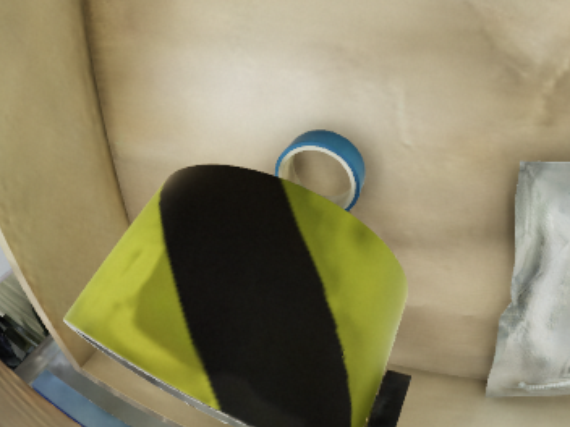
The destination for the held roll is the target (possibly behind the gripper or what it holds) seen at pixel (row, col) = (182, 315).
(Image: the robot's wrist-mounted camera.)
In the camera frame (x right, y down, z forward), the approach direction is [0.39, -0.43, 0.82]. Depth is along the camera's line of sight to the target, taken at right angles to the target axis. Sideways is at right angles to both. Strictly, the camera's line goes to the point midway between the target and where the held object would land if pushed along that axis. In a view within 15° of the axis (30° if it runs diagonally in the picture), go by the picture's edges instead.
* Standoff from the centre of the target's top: 37 mm
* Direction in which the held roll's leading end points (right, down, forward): [0.40, -0.65, 0.64]
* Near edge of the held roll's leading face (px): [322, 194]

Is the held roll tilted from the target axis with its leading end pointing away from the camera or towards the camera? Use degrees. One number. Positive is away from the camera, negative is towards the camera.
-16.1
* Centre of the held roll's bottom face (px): [275, 260]
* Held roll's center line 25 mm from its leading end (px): [241, 326]
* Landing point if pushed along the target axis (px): [312, 199]

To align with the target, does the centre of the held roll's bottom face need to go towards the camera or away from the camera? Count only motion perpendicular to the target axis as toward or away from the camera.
Towards

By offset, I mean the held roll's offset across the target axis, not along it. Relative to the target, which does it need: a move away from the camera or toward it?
toward

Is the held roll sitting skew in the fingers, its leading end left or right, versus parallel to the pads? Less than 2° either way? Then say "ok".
ok
